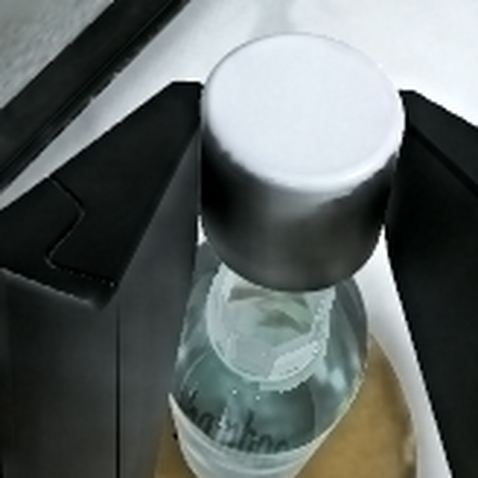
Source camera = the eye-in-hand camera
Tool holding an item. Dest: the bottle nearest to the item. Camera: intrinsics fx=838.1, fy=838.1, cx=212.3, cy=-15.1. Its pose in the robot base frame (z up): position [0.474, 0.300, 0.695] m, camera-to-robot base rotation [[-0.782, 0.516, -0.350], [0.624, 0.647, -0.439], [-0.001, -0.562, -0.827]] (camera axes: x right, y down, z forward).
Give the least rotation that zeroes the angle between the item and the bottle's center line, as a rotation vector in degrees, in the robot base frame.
[-11, 9, 0]

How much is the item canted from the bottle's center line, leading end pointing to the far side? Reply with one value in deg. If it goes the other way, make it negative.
-14

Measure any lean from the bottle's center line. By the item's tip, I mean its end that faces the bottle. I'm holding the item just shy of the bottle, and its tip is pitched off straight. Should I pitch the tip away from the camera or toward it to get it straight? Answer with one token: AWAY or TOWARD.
AWAY

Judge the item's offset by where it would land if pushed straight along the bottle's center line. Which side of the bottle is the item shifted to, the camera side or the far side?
The far side, 5 mm.

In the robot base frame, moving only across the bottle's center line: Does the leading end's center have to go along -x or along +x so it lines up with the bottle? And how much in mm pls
+x, 4 mm

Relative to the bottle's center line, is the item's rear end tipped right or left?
left

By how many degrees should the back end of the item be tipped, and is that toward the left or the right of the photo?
3°, toward the right.

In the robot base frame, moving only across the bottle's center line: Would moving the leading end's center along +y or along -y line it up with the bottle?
+y
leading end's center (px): [290, 209]
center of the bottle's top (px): [273, 290]
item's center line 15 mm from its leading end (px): [298, 134]
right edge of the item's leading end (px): [381, 230]
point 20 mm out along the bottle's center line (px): [283, 248]
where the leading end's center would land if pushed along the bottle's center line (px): [279, 257]
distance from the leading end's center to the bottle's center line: 5 mm
